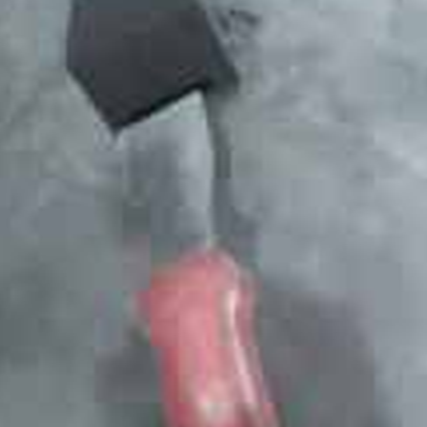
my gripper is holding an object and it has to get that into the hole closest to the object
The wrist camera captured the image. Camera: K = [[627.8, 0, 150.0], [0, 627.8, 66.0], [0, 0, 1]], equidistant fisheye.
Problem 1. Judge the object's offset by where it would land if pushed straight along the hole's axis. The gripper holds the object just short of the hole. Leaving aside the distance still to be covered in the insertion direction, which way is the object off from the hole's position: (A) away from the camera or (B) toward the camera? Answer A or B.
B
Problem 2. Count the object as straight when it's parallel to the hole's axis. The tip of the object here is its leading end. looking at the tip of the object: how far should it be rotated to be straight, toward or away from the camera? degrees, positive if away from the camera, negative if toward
+10°
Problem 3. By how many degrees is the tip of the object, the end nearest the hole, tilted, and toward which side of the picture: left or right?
2° to the left
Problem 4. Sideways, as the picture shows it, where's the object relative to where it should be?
Too far left
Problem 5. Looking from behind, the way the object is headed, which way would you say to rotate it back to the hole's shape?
Clockwise.
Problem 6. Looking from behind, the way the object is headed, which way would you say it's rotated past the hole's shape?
Counterclockwise.
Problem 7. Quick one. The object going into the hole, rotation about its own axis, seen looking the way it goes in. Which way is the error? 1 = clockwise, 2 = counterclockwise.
2
